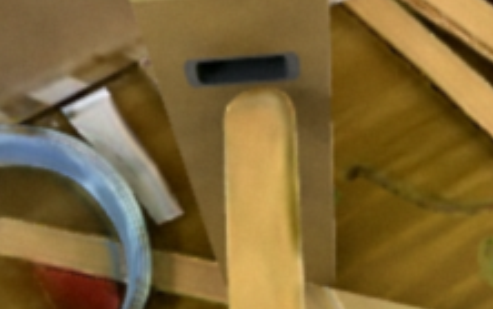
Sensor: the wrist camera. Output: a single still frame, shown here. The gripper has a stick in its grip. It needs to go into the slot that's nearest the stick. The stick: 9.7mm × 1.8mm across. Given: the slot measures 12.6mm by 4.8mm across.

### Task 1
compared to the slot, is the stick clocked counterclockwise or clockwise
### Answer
counterclockwise
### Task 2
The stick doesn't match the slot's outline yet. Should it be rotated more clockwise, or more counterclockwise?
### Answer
It should be rotated more clockwise.
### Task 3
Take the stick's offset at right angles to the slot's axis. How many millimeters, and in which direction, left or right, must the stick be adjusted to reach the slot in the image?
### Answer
2 mm, left
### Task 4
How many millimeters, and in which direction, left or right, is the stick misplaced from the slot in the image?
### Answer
2 mm, right
